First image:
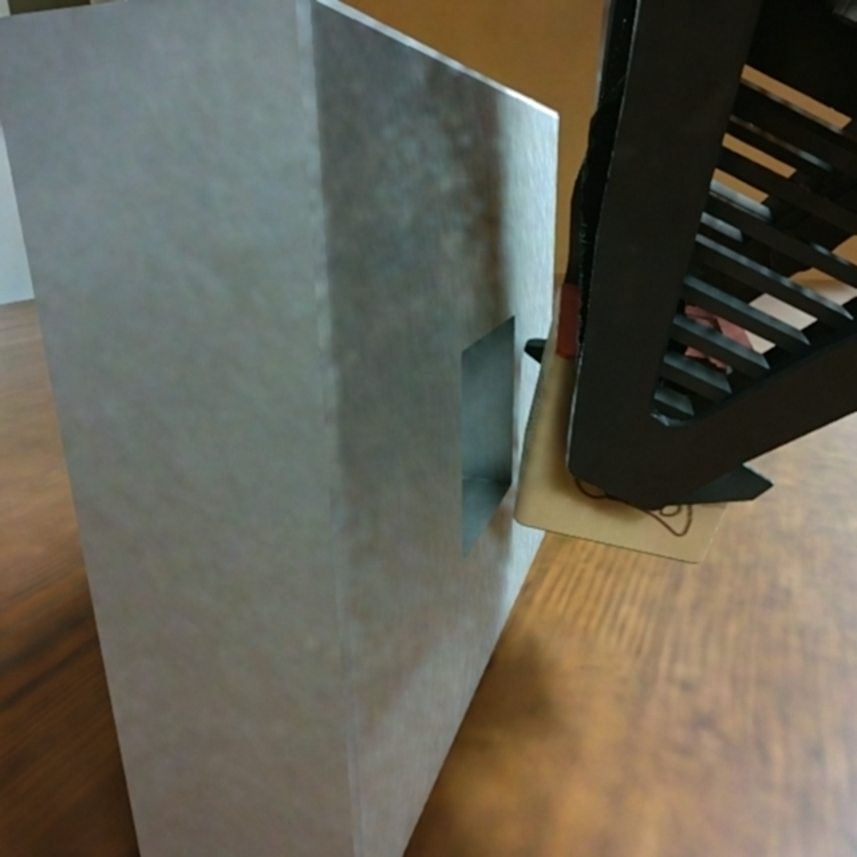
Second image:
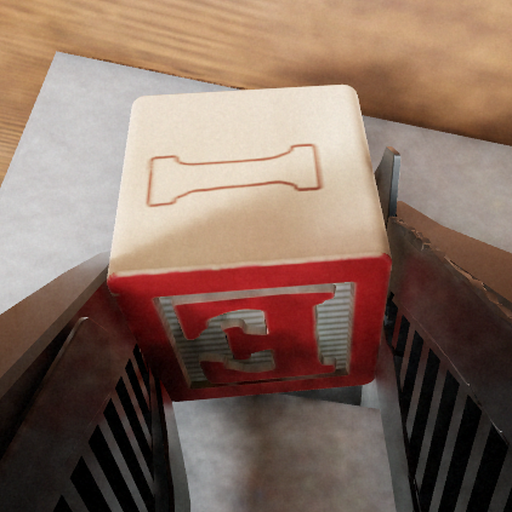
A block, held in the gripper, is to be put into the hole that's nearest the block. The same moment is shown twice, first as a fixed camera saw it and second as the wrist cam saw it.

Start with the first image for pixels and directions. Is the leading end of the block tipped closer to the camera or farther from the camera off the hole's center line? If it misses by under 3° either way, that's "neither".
closer

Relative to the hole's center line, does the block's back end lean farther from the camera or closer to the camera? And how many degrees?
farther, 14°

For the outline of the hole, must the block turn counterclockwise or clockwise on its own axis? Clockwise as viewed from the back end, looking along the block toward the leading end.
clockwise

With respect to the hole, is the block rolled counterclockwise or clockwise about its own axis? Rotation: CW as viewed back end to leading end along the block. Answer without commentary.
counterclockwise

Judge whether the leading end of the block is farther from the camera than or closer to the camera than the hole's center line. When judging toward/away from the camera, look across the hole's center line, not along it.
farther

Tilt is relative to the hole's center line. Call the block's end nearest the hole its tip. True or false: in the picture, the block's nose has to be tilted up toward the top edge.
False

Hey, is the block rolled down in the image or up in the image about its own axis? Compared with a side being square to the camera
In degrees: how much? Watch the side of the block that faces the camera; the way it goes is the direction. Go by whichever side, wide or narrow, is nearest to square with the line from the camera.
down, 28°
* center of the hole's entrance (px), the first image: (491, 429)
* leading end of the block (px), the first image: (536, 397)
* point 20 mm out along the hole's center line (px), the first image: (618, 440)
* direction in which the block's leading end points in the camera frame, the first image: [-0.97, -0.21, 0.09]
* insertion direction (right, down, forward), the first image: [-0.94, -0.09, 0.32]
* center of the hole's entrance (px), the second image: (296, 303)
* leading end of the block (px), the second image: (266, 308)
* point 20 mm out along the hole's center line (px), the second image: (314, 249)
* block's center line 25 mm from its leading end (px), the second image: (251, 195)
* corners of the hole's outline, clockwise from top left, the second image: (220, 207), (393, 239), (381, 409), (182, 379)
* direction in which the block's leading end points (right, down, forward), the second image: [-0.01, 0.59, 0.81]
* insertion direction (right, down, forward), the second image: [-0.17, 0.40, 0.90]
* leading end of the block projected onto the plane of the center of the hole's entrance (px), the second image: (263, 322)
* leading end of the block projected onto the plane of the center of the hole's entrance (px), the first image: (498, 394)
